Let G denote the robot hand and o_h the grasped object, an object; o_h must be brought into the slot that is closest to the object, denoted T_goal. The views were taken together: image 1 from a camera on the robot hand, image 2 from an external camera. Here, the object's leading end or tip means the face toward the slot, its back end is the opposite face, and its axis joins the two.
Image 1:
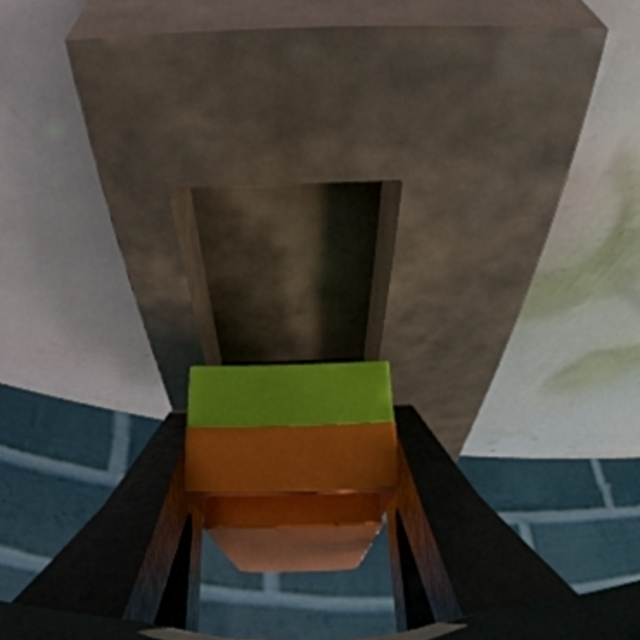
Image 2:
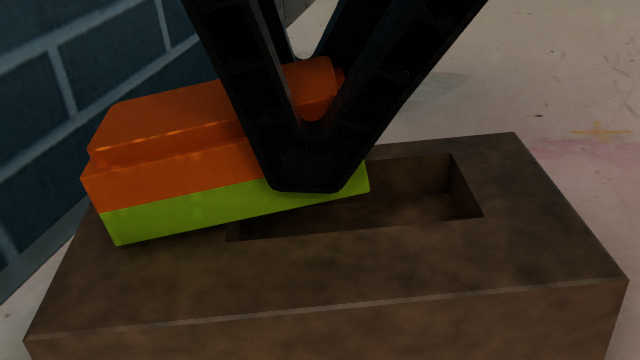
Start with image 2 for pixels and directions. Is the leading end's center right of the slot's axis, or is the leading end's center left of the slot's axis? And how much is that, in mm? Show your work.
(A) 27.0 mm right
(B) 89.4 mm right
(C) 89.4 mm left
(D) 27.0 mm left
Leading end at [244, 184], slot at [348, 193]
Gap along the axis ≈ 5.7 mm
Pushed straight in, it lands at [247, 202]
Its miss has a component of 101.5 px left
Scale that way ≈ 3.76 px/mm
Offset = 101.5 / 3.76 = 27.0 mm
Answer: D
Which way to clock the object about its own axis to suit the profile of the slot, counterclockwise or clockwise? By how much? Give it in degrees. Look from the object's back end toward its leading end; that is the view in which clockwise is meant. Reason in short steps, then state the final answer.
Across its leading end, its midline runs from [128, 210] to [362, 159]
Matched to the slot, that would run from [128, 209] to [362, 159]
So it's rolled about 0°
Answer: 0 degrees
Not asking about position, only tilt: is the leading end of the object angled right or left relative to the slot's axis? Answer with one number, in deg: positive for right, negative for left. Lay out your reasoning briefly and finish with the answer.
Leading end at [244, 184]
20 mm back along its center line: [220, 117]
If it were straight, that would be at [232, 115]
The difference has a component of 11.4 px left
At about 4.18 px/mm, that's 11.4 / 4.18 = 2.7 mm
Its back end leans asin(2.7 / 20) = 8° that way, so its leading end points right
Answer: 8
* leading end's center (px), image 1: [293, 431]
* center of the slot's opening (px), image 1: [290, 327]
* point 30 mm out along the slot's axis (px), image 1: [295, 495]
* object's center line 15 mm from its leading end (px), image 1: [294, 504]
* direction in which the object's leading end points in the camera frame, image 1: [-0.01, -0.73, 0.69]
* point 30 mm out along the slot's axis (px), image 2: [343, 89]
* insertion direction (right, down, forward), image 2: [0.07, 0.84, 0.55]
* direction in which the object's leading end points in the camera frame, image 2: [0.21, 0.82, 0.54]
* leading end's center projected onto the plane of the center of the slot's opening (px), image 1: [292, 406]
